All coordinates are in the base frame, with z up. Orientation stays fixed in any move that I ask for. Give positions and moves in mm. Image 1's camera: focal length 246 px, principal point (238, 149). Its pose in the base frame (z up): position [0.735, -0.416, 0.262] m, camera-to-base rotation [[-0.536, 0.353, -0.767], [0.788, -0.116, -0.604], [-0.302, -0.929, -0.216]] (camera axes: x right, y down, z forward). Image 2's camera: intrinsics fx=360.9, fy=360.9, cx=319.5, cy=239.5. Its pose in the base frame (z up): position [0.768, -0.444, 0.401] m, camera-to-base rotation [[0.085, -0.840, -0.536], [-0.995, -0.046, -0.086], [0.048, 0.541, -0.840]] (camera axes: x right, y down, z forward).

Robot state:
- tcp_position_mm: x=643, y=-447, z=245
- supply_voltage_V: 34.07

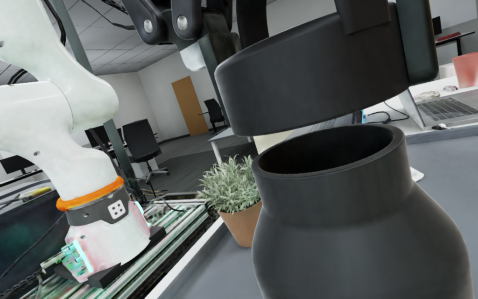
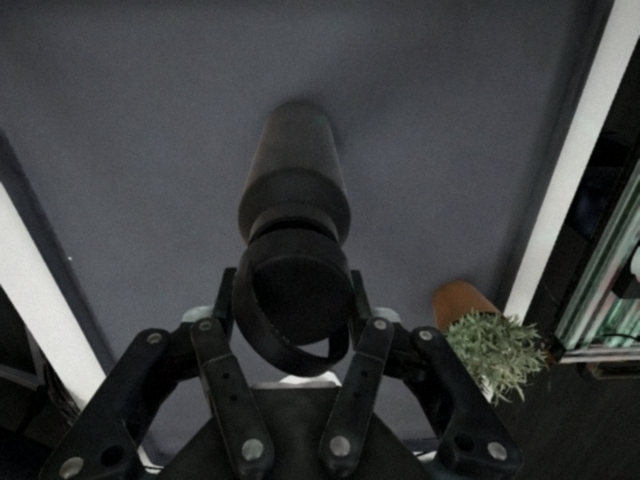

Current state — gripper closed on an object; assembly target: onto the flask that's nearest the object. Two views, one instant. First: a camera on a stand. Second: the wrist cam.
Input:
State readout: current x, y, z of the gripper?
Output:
x=643, y=-447, z=245
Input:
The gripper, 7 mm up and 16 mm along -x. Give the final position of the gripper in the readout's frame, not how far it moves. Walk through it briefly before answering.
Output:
Now at x=643, y=-447, z=245
Move by x=-16, y=0, z=7
x: 643 - 16 = 627
y: -447 + 0 = -447
z: 245 + 7 = 252
Answer: x=627, y=-447, z=252
